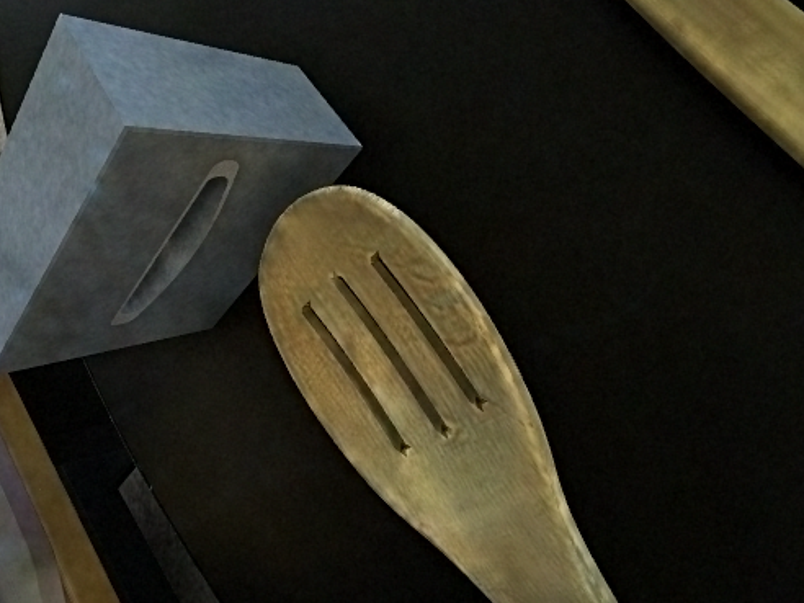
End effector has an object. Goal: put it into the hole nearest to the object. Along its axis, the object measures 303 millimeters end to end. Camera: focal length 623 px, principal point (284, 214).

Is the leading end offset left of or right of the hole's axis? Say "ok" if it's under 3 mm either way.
right
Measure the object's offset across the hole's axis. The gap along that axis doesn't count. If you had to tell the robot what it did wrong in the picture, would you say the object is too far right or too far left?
I'd say it's too far right.
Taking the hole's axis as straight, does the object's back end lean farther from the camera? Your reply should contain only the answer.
yes
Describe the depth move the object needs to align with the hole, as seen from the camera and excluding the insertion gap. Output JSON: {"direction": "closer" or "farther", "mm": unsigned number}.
{"direction": "farther", "mm": 2.3}
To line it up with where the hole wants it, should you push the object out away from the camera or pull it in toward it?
Push out
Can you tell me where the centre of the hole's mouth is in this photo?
(178, 250)
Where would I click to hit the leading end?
(287, 208)
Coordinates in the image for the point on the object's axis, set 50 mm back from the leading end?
(395, 366)
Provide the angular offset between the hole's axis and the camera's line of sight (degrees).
62 degrees
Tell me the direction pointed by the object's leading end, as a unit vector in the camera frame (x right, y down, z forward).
[-0.53, -0.79, 0.32]
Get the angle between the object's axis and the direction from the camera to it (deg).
71 degrees
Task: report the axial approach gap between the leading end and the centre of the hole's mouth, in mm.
8.0 mm
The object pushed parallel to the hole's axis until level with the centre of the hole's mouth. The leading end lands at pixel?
(272, 187)
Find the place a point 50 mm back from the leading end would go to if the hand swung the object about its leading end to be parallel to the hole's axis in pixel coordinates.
(394, 364)
